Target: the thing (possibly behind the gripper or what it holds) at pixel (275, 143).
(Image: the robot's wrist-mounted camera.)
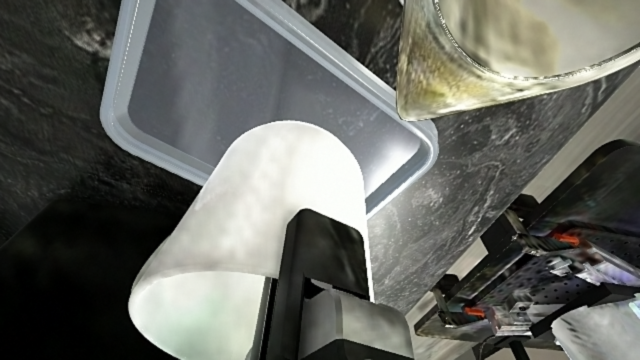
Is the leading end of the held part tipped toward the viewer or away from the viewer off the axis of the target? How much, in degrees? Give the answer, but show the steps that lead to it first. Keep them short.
Leading end at [295, 174]
50 mm back along its center line: [278, 243]
If it were straight, that would be at [286, 245]
The difference has a component of 0.8 px toward the viewer
At about 1.44 px/mm, that's 0.8 / 1.44 = 0.6 mm
Its back end leans asin(0.6 / 50) = 1° that way, so its leading end points away from the viewer
So: 1° away
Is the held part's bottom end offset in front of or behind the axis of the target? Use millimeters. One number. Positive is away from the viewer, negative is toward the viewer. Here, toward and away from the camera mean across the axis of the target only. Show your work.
Leading end at [295, 174], target at [275, 143]
Gap along the axis ≈ 43.1 mm
Pushed straight in, it lands at [299, 136]
Its miss has a component of 12.0 px toward the viewer
Scale that way ≈ 1.22 px/mm
Offset = 12.0 / 1.22 = 9.8 mm
So: -9.8
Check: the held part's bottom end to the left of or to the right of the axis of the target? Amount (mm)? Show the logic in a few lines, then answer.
Leading end at [295, 174], target at [275, 143]
Gap along the axis ≈ 43.1 mm
Pushed straight in, it lands at [299, 136]
Its miss has a component of 22.4 px to the right
Scale that way ≈ 1.44 px/mm
Offset = 22.4 / 1.44 = 15.6 mm
So: 15.6 mm right
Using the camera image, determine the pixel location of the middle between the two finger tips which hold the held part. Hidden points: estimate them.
[319, 235]
